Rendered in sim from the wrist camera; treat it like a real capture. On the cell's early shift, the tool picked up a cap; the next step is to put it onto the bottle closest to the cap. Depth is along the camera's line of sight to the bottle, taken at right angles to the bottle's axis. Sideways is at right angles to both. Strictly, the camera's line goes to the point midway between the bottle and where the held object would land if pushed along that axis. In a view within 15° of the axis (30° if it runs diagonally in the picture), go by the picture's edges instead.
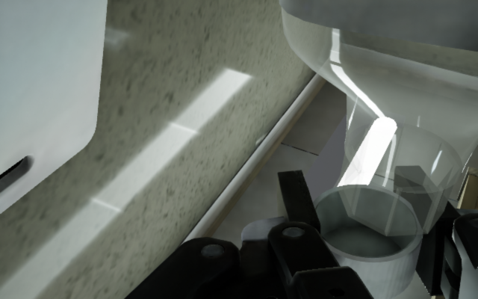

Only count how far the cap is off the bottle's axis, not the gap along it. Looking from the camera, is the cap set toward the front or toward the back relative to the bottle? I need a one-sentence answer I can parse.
It is set toward the back.

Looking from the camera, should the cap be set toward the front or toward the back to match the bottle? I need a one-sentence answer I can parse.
It should be set toward the front.

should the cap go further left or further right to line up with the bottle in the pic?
further right
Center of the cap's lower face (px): [364, 220]
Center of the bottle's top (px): [389, 199]
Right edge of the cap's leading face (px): [423, 233]
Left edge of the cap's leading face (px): [309, 207]
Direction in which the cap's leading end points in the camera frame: [-0.03, -0.81, -0.59]
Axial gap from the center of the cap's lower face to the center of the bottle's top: 14.3 mm
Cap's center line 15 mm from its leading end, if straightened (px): [354, 258]
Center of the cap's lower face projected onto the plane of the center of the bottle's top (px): [375, 178]
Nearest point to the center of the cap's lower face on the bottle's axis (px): [377, 241]
